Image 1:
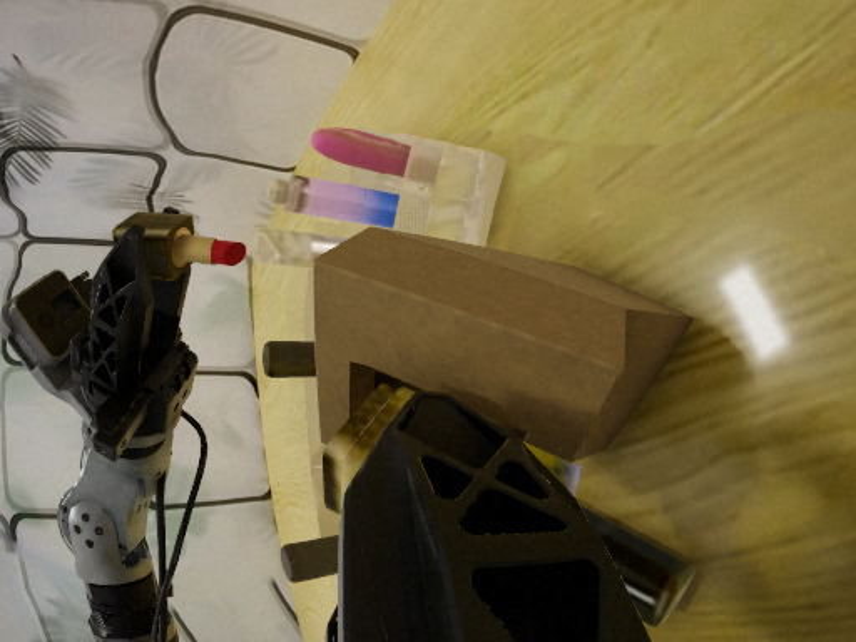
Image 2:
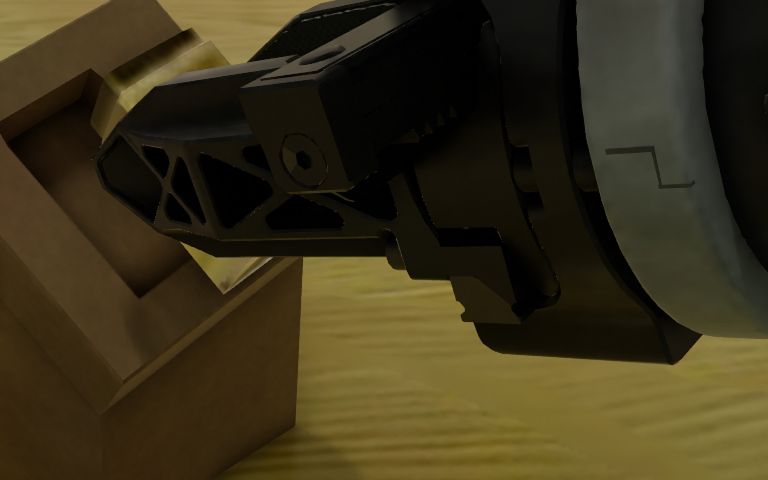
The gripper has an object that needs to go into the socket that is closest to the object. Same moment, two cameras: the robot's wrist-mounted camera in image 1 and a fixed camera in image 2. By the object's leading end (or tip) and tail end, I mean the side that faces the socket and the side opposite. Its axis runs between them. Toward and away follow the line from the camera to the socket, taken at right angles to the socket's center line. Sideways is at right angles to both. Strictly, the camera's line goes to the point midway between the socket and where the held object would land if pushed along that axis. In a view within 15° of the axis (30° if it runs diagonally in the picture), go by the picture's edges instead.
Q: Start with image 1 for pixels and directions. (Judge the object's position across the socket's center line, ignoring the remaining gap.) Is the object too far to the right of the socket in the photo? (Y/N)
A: Y
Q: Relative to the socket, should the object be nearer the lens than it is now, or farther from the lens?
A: Farther
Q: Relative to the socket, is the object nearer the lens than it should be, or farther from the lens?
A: Nearer
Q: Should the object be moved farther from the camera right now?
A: Yes
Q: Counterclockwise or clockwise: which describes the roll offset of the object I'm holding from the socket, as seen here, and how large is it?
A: Clockwise, 2°.
